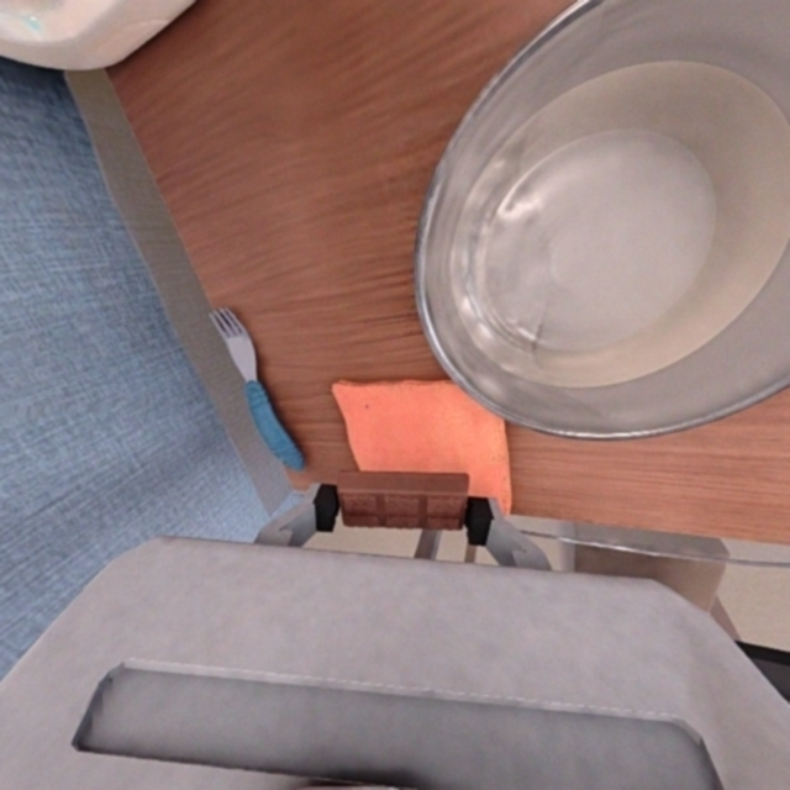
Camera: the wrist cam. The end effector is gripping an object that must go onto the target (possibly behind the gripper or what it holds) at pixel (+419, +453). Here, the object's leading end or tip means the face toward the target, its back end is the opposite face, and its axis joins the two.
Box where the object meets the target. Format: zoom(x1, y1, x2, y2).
zoom(280, 280, 600, 600)
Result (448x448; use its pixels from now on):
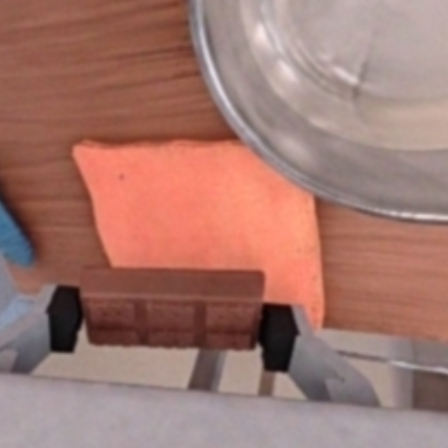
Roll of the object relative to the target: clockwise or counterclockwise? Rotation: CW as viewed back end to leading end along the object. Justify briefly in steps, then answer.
Across its leading end, its midline runs from (84,298) to (261,303)
Matched to the target, that would run from (88,310) to (260,290)
So it's rolled about 12° clockwise
Answer: clockwise
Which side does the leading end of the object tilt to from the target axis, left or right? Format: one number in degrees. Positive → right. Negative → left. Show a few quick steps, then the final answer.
Leading end at (171,300)
10 mm back along its center line: (170,322)
If it were straight, that would be at (163,320)
The difference has a component of 7.6 px right
At about 2.78 px/mm, that's 7.6 / 2.78 = 2.7 mm
Its back end leans asin(2.7 / 10) = 16° that way, so its leading end points left
Answer: -16
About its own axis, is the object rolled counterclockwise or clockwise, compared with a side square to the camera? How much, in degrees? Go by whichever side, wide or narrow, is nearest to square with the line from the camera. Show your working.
Across its leading end, its midline runs from (84,298) to (261,303)
Square to the camera, that would run from (84,295) to (260,306)
So it's rolled about 3° counterclockwise
Answer: counterclockwise, 3°
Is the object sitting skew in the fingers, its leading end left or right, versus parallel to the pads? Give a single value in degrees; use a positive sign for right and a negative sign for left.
0
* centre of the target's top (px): (195,242)
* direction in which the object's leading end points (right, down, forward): [0.06, -0.50, 0.86]
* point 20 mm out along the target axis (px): (183,271)
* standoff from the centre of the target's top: 38.8 mm
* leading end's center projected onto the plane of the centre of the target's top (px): (197,239)
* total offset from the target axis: 2.3 mm
